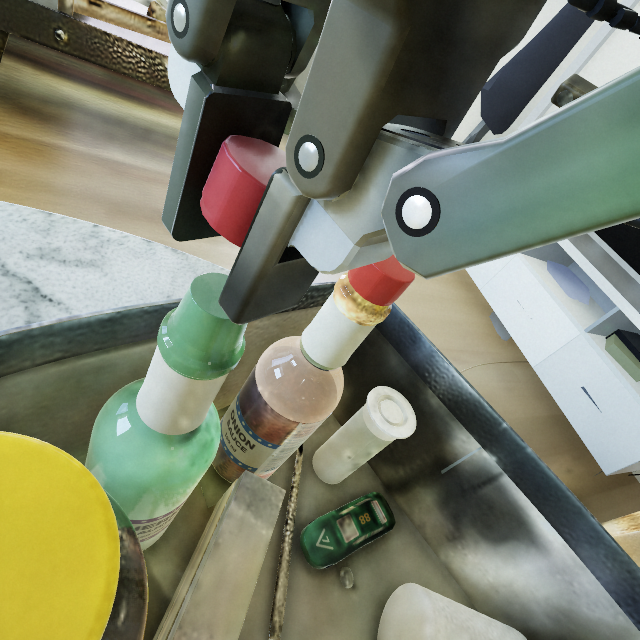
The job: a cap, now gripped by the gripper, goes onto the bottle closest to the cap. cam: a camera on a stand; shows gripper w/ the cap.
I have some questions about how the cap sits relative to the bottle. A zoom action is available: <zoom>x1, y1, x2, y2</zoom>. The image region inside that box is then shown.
<zoom>150, 130, 390, 370</zoom>
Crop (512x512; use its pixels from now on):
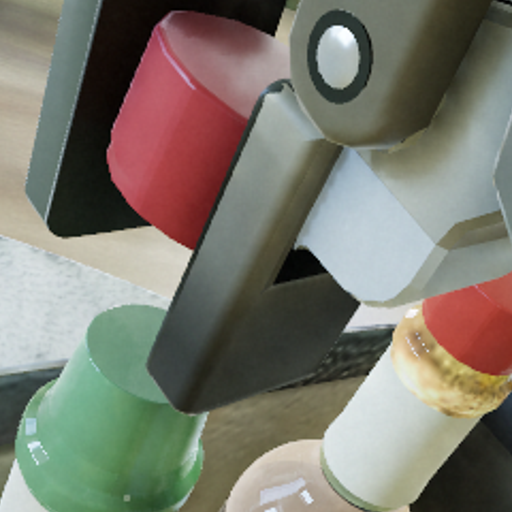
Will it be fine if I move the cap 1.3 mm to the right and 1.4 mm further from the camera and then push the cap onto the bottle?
Not yet. Tilt the cap's top 3.9° to the left and 2.3° nearer to the camera, pivoting on its leading end. Then make that move, and guide it straight on.
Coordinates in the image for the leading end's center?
(212, 198)
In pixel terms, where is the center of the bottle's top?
(156, 352)
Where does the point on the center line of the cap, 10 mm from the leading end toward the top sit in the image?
(253, 121)
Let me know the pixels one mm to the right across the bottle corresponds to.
8.1
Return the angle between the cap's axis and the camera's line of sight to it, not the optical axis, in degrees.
60.8°
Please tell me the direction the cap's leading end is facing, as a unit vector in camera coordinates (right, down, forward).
[-0.52, 0.63, 0.57]
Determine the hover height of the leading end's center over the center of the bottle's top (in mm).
25.1 mm
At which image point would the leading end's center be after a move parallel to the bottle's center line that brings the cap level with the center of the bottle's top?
(143, 355)
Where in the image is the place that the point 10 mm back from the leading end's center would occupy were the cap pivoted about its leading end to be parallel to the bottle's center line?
(246, 119)
